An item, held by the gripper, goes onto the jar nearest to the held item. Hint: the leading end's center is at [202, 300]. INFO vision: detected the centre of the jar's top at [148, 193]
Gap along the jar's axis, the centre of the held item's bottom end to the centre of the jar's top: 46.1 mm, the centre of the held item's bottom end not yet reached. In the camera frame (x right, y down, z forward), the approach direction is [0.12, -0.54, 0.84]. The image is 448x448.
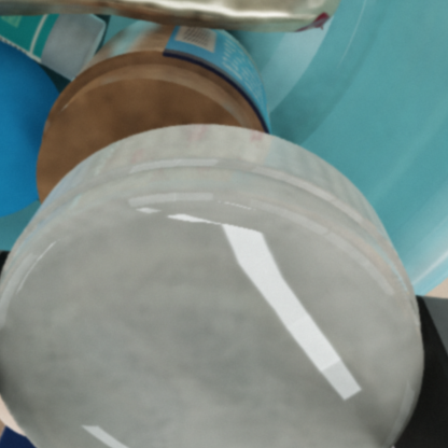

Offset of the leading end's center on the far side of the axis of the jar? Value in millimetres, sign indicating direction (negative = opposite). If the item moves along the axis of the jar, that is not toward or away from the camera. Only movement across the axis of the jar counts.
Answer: -4.9
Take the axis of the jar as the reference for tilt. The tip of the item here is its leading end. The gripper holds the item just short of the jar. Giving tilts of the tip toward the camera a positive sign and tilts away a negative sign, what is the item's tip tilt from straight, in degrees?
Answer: -3°
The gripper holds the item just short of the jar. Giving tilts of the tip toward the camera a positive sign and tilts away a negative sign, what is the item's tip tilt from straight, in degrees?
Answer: -3°
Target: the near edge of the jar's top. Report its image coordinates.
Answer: [167, 79]
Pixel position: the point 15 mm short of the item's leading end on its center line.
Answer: [197, 353]
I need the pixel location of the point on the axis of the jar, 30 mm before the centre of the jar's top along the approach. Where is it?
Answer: [129, 256]
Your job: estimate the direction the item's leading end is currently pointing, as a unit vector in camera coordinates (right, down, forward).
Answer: [0.12, -0.50, 0.86]
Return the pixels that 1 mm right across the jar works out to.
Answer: 3.7
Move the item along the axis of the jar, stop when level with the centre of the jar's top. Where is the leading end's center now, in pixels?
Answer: [212, 189]
